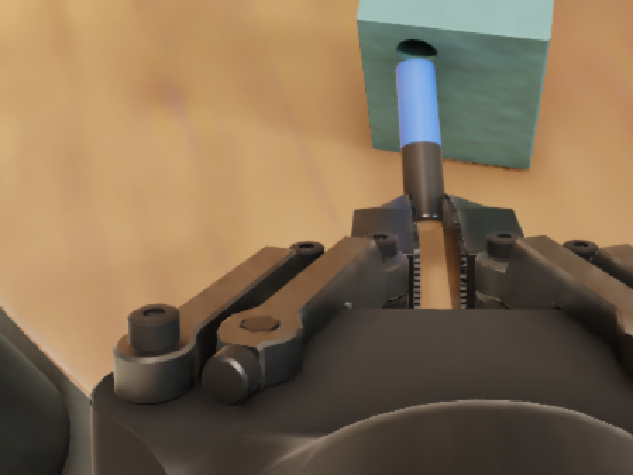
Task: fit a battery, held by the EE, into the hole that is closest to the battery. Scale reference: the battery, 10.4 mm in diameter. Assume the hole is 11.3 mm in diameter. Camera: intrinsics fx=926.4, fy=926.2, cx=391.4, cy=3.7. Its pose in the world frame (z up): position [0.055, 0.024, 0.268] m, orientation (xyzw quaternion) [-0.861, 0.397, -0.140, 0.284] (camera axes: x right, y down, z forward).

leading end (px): (414, 62)
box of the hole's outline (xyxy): [396, 39, 437, 63]
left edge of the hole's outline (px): (396, 48)
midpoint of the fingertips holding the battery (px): (426, 204)
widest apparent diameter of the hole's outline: 42 px
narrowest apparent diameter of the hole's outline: 23 px
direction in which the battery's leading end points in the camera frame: [-0.05, -0.87, 0.49]
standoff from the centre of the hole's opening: 3.5 mm
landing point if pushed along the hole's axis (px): (416, 52)
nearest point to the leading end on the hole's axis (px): (414, 62)
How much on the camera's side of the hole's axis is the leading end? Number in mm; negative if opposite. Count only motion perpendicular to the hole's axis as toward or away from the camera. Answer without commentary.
-0.3
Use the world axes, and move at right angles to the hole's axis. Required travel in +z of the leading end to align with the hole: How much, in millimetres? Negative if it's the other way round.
0.3
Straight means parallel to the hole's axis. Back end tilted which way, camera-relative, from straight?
Away from the camera.
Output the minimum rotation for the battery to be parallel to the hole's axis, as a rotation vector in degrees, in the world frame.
[-4, 6, -13]
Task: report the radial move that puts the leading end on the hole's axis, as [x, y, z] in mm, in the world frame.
[0.0, 0.0, 0.3]
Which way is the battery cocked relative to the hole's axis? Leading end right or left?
left
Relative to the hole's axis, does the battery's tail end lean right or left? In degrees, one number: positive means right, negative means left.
13
